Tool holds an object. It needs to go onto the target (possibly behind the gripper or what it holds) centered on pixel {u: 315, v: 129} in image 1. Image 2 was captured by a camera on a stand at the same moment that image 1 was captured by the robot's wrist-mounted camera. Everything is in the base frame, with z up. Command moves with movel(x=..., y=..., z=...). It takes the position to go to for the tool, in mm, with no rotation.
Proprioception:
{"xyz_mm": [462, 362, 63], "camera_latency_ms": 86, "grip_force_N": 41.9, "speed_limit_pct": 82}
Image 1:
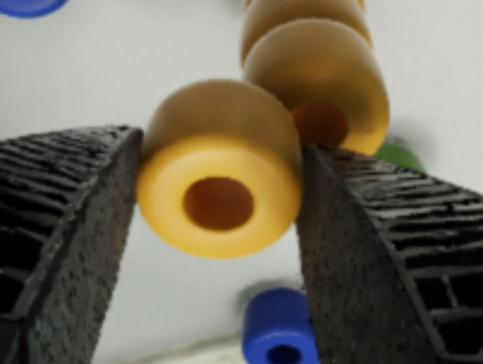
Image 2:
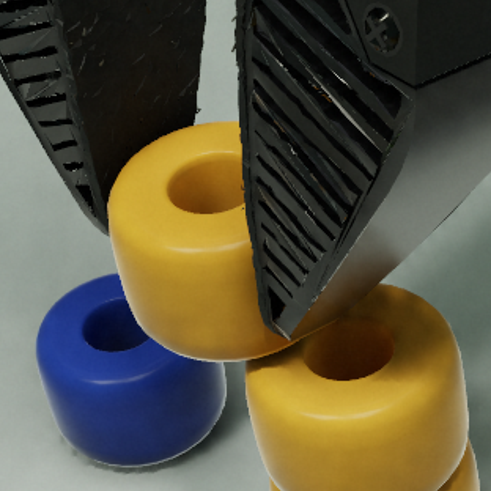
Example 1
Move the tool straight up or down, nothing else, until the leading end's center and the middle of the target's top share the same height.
movel(x=462, y=362, z=62)
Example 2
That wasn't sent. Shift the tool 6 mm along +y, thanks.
movel(x=462, y=368, z=63)
